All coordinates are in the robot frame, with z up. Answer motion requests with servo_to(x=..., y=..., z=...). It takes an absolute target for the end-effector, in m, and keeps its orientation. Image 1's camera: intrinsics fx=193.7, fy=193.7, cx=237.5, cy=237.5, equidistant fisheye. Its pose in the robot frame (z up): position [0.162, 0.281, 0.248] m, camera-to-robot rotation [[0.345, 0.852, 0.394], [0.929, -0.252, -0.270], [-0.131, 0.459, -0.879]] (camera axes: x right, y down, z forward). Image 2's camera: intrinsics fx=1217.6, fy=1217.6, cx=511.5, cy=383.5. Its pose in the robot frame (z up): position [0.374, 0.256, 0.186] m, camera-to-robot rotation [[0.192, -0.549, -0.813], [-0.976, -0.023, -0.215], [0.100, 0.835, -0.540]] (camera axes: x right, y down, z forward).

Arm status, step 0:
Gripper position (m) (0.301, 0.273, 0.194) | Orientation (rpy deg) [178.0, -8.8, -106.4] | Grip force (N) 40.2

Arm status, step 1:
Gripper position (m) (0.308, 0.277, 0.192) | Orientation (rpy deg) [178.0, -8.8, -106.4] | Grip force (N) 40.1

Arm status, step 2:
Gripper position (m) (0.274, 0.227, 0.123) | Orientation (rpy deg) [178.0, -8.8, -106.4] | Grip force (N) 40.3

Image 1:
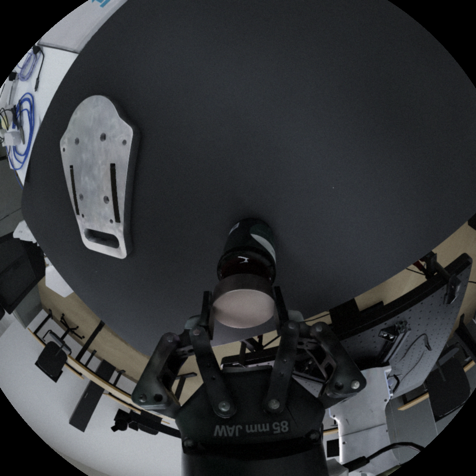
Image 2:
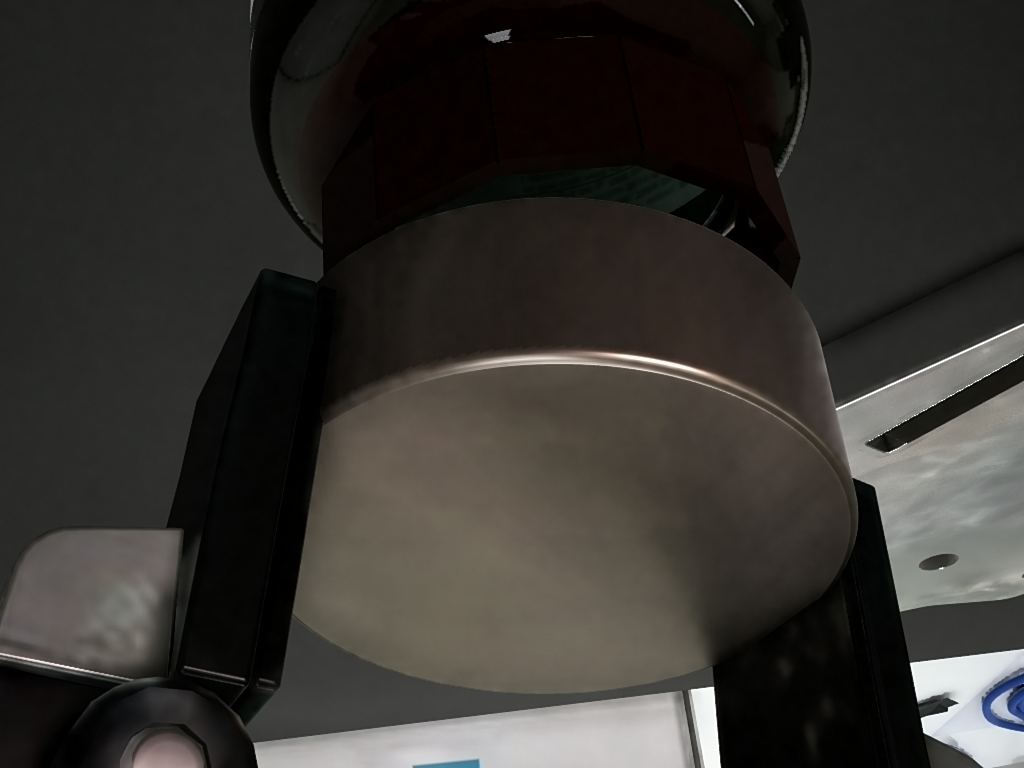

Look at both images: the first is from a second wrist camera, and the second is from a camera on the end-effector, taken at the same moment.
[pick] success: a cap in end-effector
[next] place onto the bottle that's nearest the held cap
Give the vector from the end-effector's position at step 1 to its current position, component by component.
(-0.034, -0.050, -0.069)

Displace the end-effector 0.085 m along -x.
servo_to(x=0.189, y=0.227, z=0.123)
